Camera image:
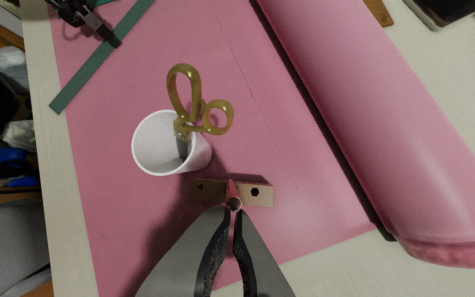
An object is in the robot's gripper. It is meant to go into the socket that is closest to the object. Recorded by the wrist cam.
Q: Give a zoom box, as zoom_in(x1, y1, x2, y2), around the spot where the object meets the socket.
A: zoom_in(180, 130, 280, 230)
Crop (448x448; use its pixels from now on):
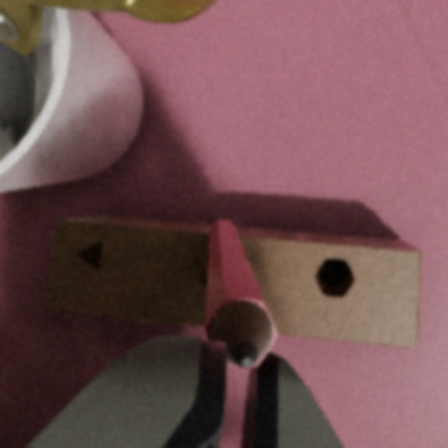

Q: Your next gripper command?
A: Tilt the object's back end 10° left, pivoting on its leading end. Shift the object 4 mm left and 12 mm down in the image. Then slide it straight in.

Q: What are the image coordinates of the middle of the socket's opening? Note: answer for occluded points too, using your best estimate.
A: (211, 266)

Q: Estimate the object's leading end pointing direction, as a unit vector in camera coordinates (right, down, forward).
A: [-0.07, 0.14, 0.99]

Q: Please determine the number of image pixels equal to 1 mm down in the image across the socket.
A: 3.1

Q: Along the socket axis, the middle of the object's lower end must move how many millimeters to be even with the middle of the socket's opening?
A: Unclear from nearly end-on: probably 0 to 16 mm. A look from the side would settle it.

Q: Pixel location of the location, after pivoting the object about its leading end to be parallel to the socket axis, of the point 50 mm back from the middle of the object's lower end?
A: (192, 241)

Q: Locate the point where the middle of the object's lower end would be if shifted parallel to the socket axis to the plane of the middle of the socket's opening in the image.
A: (224, 231)
